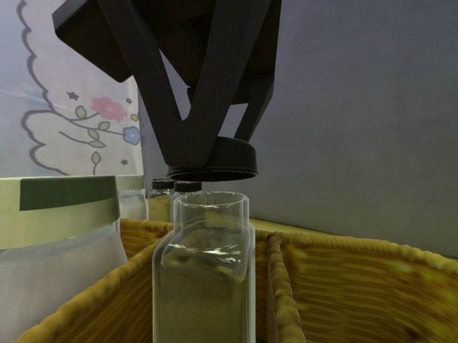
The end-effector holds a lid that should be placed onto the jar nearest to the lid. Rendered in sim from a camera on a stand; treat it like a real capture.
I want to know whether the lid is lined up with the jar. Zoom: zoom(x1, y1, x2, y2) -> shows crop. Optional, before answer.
zoom(120, 110, 290, 280)
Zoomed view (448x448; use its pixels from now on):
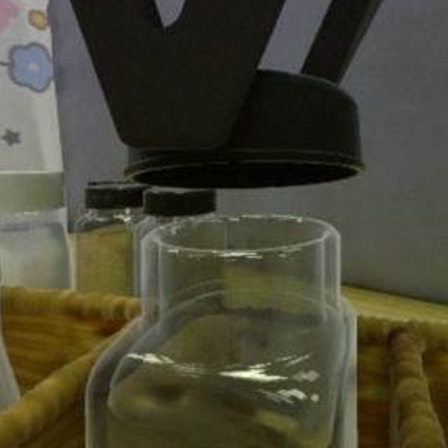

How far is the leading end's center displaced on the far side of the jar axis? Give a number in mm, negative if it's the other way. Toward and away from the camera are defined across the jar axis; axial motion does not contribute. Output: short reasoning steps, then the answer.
Leading end at [249, 179], jar at [244, 228]
Gap along the axis ≈ 9.9 mm
Pushed straight on, it lands at [249, 231]
Its miss has a component of 2.6 px closer to the camera
Scale that way ≈ 1.02 px/mm
Offset = 2.6 / 1.02 = 2.5 mm
So: -2.5

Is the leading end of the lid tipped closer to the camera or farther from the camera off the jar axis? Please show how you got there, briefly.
If it were straight, the lid would be seen about 87° from end-on
It's seen about 96° from end-on
Its upper end leans 96 - 87 = 9° farther from the camera, so its leading end points closer to the camera
So: Closer

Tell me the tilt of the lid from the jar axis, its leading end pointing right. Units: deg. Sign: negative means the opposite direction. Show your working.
Leading end at [249, 179]
10 mm back along its center line: [248, 128]
If it were straight, that would be at [249, 126]
The difference has a component of 0.9 px left
At about 5.22 px/mm, that's 0.9 / 5.22 = 0.2 mm
Its upper end leans asin(0.2 / 10) = 1° that way, so its leading end points right
So: +1

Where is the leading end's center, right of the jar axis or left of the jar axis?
Right

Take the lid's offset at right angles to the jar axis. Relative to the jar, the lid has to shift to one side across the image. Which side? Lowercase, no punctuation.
left

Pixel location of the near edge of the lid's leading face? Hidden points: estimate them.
[250, 160]

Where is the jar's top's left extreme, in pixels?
[144, 231]

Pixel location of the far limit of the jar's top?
[244, 214]

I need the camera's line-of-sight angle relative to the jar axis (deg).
79 deg

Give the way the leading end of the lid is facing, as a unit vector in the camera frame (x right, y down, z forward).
[0.04, 0.99, -0.16]
